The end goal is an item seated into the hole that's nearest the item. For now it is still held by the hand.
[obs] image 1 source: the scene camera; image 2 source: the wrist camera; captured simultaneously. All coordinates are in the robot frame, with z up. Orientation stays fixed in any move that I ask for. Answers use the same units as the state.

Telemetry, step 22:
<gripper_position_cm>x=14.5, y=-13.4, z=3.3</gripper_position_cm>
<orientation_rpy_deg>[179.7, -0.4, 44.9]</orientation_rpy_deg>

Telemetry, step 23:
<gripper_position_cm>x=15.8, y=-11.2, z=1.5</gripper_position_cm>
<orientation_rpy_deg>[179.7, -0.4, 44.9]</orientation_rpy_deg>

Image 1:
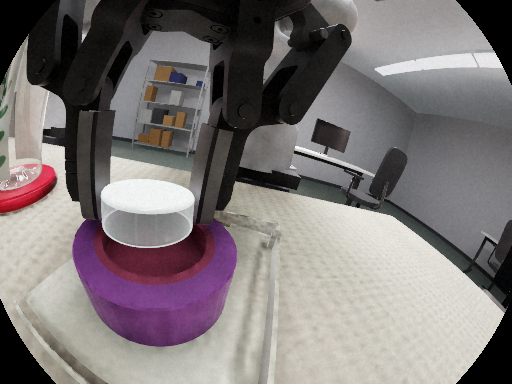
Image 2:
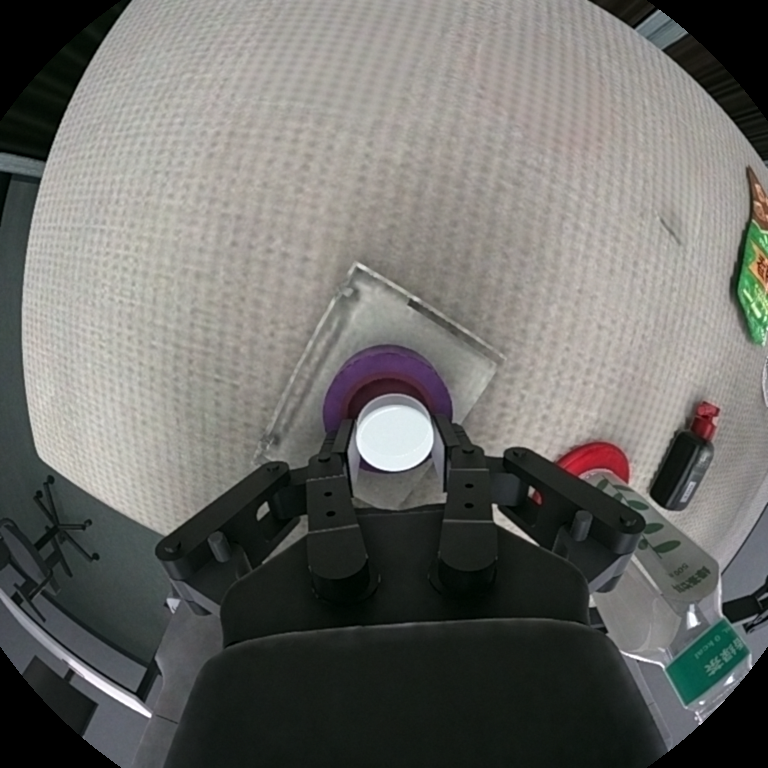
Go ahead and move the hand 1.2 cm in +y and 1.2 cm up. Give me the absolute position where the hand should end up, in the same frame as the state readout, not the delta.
x=15.8, y=-10.0, z=2.7
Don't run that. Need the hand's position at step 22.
x=14.5, y=-13.4, z=3.3
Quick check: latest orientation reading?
[179.7, -0.4, 44.9]
